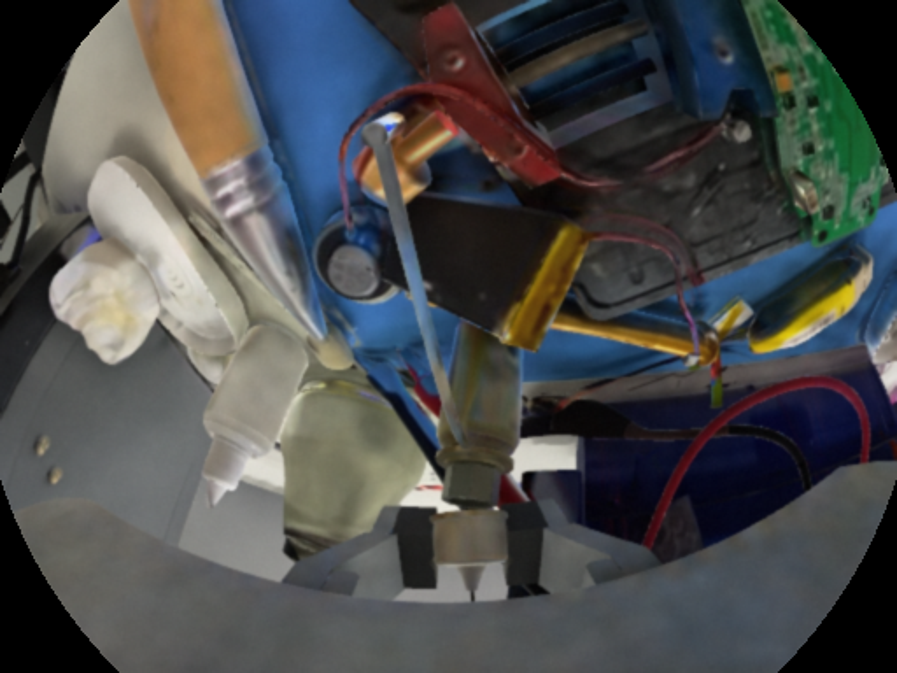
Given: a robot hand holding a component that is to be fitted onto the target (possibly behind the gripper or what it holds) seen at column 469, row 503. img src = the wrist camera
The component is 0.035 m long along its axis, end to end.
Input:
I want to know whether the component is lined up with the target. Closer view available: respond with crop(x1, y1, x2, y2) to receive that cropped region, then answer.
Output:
crop(390, 450, 570, 630)
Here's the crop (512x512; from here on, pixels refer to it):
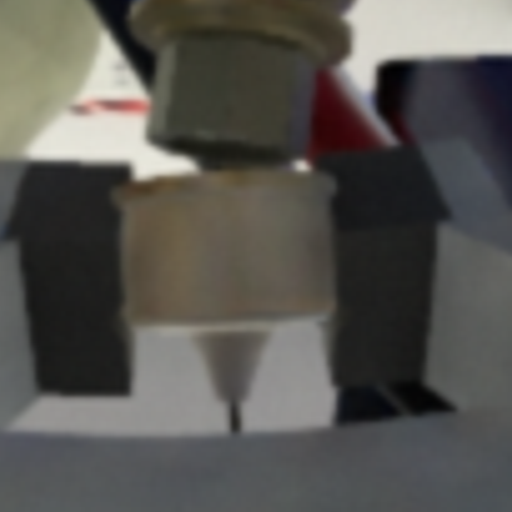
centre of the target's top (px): (225, 151)
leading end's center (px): (223, 190)
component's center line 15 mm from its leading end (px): (230, 354)
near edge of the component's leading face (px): (226, 169)
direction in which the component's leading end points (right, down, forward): [-0.02, -0.74, 0.67]
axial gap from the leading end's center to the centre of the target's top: 2.8 mm
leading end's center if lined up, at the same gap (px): (220, 182)
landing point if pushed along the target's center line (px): (228, 160)
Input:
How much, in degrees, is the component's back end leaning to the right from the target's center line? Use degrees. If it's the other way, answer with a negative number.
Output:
10
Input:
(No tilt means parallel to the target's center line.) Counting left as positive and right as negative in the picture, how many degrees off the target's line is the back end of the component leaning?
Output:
-10°
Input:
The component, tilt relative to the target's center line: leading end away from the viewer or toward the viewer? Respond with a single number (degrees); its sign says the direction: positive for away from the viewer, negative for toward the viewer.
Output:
1
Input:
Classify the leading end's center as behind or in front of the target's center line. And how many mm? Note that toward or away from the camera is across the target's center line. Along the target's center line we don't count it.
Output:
Unclear from this view: somewhere between 3.0 mm in front and 7.0 mm behind. I'd look again from closer, or from another side.
